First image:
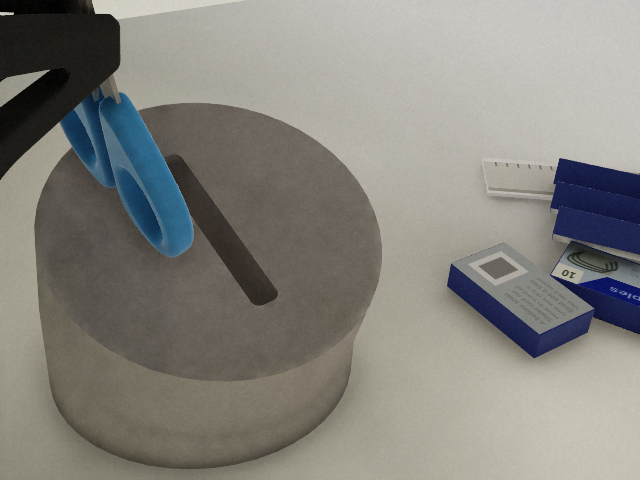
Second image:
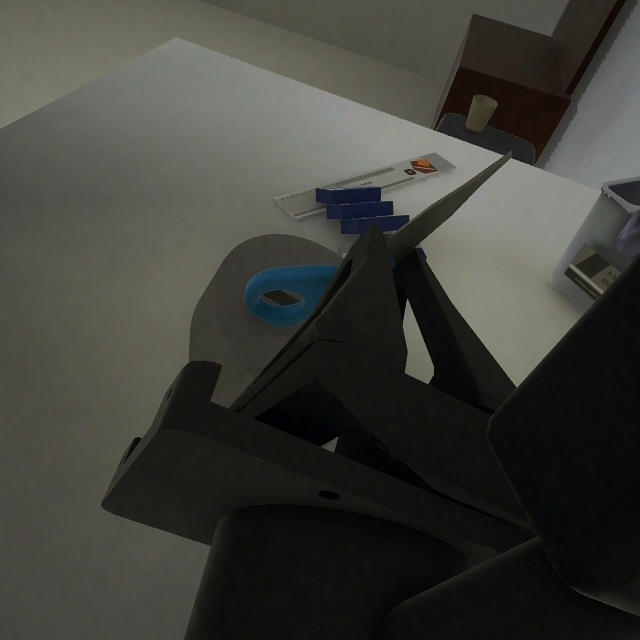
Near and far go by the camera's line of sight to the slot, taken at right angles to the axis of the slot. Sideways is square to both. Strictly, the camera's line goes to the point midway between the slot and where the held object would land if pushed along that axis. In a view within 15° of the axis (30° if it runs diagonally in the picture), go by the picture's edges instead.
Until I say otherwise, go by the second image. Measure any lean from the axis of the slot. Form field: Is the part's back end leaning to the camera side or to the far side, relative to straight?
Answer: The back end leans 11.1° to the camera side.
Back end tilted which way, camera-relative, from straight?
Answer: Toward the camera.
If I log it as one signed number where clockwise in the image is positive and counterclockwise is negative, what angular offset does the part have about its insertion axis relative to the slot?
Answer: -6.1°
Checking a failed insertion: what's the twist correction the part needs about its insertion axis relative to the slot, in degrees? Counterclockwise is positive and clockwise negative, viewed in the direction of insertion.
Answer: -6.1°
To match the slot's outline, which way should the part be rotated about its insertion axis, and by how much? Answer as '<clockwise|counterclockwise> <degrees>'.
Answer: clockwise 6.1
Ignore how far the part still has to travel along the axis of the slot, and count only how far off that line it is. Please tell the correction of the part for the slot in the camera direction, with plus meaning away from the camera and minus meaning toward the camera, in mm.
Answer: +26.5 mm
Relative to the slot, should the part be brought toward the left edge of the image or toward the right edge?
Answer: It should be brought toward the right edge.
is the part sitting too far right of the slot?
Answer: no
